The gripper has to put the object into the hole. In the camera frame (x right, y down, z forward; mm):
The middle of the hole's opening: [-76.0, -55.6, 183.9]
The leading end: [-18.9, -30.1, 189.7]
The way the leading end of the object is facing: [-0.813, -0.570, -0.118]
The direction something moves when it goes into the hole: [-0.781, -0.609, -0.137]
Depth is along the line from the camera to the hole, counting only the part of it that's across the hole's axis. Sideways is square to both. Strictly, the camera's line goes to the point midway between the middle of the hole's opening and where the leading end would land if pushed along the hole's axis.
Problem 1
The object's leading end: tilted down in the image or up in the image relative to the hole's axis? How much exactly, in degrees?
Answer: 3° down

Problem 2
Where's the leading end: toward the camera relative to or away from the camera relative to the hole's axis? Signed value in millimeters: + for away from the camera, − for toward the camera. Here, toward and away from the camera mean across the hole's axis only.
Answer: -2.2

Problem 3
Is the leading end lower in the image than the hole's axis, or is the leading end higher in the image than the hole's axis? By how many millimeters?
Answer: 15.1 mm higher

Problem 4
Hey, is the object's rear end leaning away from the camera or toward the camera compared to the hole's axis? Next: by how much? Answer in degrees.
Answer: 1° toward
